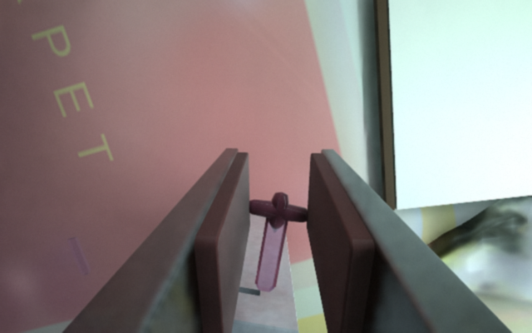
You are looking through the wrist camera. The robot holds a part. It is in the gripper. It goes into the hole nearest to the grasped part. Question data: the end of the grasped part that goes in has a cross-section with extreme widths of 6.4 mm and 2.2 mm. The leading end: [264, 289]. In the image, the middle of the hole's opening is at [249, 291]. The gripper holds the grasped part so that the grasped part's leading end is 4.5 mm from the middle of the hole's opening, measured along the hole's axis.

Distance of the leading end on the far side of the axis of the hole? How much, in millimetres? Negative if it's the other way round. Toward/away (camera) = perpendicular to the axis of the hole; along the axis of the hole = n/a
-4
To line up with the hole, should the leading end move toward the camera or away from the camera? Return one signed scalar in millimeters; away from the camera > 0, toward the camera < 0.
4
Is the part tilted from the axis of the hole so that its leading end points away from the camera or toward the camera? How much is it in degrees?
0.2° away
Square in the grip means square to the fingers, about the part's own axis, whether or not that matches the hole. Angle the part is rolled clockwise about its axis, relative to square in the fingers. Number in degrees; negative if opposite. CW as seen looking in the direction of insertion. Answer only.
-1.1
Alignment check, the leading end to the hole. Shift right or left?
left
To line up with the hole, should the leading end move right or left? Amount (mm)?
5 mm left
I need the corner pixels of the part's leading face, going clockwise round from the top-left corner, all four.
[255, 285], [273, 288], [273, 292], [255, 289]
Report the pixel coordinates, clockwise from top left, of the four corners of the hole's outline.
[239, 286], [260, 290], [260, 295], [238, 292]
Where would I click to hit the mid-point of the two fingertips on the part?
[278, 191]
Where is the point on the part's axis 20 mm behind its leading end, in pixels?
[275, 228]
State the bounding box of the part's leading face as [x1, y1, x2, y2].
[255, 285, 273, 292]
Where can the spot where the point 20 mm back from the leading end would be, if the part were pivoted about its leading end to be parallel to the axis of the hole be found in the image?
[275, 228]
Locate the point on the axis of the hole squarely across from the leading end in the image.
[251, 278]
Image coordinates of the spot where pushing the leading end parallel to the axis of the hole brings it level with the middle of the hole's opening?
[261, 302]
